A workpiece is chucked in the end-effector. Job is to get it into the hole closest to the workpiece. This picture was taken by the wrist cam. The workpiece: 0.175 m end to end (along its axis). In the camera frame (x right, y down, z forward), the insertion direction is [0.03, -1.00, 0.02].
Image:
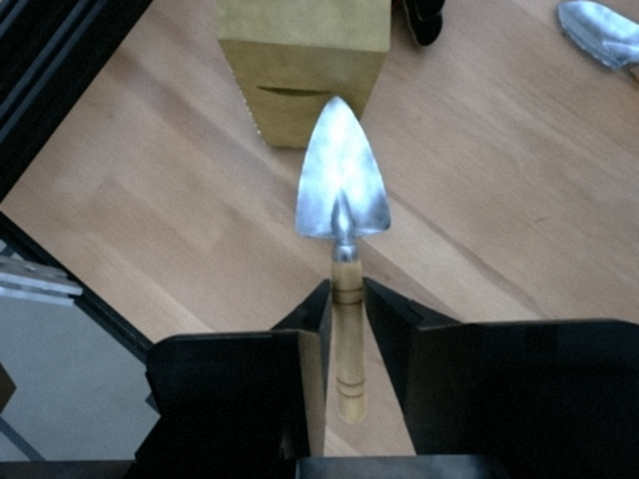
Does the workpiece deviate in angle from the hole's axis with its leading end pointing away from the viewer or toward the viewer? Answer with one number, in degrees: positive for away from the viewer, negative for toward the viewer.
-5.1

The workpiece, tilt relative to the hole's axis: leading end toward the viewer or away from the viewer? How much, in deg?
toward, 5.1°

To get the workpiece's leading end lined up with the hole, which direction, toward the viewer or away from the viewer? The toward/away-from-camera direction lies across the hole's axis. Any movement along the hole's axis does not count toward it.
away

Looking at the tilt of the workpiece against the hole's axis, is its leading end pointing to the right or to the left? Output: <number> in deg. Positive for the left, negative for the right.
5.1

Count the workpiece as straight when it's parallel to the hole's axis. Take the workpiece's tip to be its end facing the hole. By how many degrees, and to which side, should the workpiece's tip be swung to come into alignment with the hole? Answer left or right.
5.1 degrees, right

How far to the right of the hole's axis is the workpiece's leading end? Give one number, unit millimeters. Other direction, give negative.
22

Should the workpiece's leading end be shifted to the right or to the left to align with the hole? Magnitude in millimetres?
left, 22 mm
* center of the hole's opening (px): (294, 92)
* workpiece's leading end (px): (335, 96)
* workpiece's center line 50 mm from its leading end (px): (340, 193)
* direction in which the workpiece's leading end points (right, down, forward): [-0.06, -1.00, -0.07]
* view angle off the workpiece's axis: 57.5°
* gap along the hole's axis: 3 mm
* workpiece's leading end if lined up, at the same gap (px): (294, 98)
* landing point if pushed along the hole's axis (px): (336, 90)
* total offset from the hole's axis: 22 mm
